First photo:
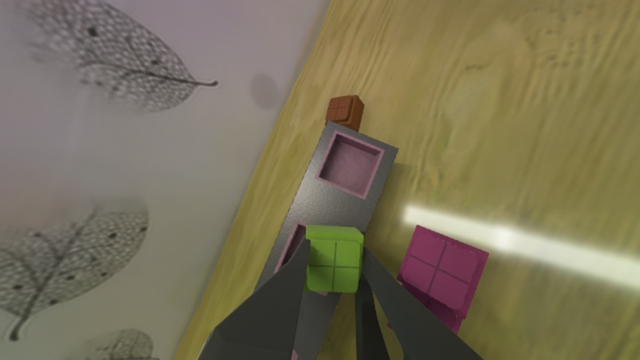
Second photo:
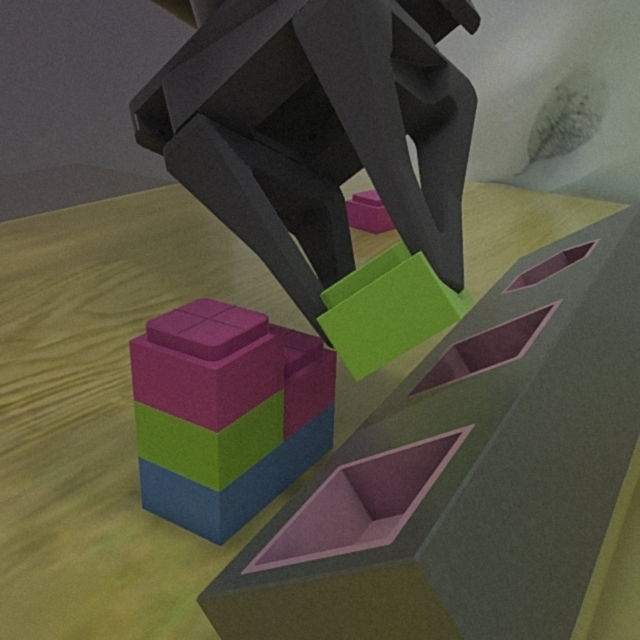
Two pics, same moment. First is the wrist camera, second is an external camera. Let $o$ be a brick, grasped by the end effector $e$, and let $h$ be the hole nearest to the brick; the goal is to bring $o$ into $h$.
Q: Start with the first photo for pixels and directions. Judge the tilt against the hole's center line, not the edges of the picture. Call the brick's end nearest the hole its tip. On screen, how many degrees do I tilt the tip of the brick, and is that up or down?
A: 6°, down
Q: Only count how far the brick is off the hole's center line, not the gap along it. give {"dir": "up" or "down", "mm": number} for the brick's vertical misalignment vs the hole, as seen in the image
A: {"dir": "up", "mm": 7.0}
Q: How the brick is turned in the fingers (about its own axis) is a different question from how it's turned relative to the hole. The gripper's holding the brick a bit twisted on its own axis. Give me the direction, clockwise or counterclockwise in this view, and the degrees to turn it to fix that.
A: Clockwise, 9°
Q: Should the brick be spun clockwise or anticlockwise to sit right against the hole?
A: clockwise
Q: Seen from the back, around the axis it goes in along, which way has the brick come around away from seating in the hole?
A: Counterclockwise
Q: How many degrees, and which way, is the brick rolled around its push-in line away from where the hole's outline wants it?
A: 19° counterclockwise.
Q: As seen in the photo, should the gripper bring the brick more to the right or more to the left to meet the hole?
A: It should bring it more to the left.
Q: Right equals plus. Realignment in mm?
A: -12.4 mm
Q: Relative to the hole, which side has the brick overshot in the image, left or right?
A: Right
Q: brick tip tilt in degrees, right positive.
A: -3
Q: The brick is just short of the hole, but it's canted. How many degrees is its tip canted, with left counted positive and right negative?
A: +3°
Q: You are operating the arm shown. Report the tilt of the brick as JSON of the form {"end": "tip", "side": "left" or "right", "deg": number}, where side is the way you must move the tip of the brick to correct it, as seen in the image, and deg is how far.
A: {"end": "tip", "side": "right", "deg": 3}
